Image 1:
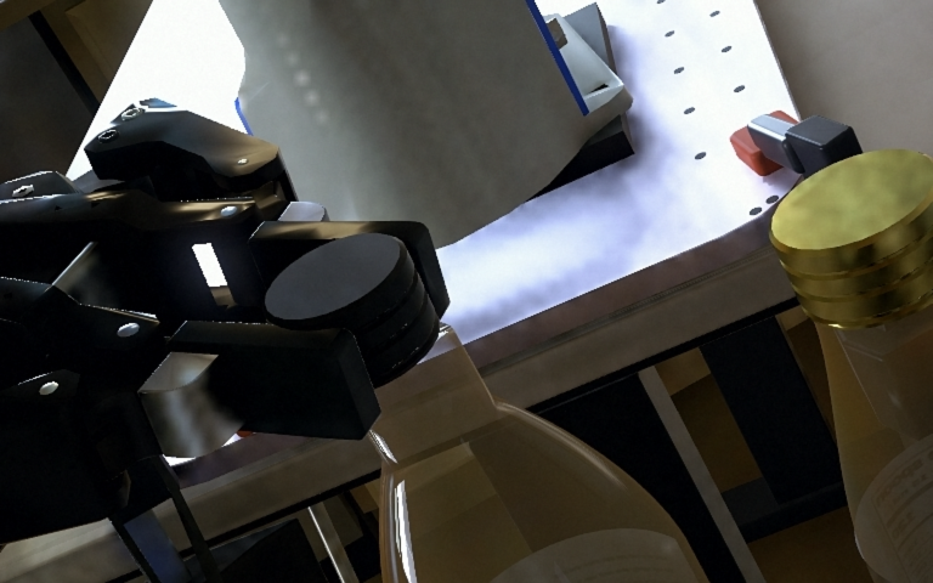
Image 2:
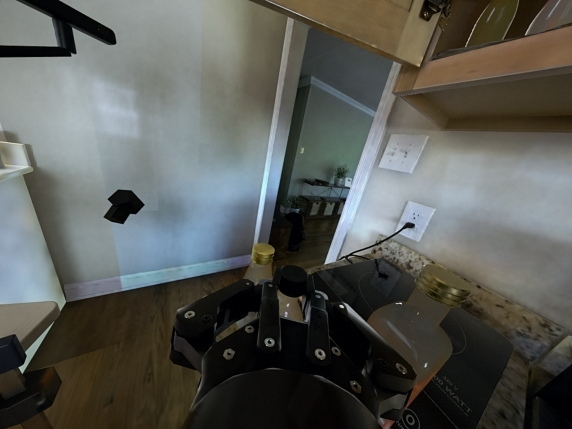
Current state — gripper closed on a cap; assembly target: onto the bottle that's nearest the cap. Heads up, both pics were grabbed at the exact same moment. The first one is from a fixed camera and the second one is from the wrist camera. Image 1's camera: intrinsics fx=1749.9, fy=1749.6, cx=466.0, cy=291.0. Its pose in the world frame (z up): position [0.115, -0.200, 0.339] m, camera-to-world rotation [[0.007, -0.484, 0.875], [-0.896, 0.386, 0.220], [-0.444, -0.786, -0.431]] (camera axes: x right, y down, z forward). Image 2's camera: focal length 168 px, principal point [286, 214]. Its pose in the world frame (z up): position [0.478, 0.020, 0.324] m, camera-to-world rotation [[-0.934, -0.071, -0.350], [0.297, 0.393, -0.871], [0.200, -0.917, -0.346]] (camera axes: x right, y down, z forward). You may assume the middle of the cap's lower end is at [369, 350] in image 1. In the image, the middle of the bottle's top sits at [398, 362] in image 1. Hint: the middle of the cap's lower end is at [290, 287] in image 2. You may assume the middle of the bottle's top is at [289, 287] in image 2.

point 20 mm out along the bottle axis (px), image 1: [349, 281]
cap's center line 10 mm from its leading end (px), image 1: [349, 309]
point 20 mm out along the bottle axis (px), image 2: [293, 273]
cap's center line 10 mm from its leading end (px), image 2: [292, 279]
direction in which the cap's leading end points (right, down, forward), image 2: [-0.20, 0.95, 0.25]
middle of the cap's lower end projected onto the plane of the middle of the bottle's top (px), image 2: [290, 290]
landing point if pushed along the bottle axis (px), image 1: [380, 369]
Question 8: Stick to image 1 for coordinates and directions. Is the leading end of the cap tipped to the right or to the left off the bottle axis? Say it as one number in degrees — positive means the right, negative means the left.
-4.4
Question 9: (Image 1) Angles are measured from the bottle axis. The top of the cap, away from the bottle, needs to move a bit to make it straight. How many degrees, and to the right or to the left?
4.4° to the left
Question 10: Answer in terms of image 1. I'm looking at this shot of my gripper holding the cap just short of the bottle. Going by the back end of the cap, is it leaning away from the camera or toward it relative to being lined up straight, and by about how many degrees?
Toward the camera, 3.3°
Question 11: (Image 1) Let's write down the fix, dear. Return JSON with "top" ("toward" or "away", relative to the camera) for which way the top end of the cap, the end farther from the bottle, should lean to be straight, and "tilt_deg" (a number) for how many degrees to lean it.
{"top": "away", "tilt_deg": 3.3}
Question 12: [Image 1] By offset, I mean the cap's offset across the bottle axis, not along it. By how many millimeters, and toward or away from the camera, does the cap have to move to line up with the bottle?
1.5 mm toward the camera.
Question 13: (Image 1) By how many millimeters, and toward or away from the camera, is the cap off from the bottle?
1.5 mm away from the camera.
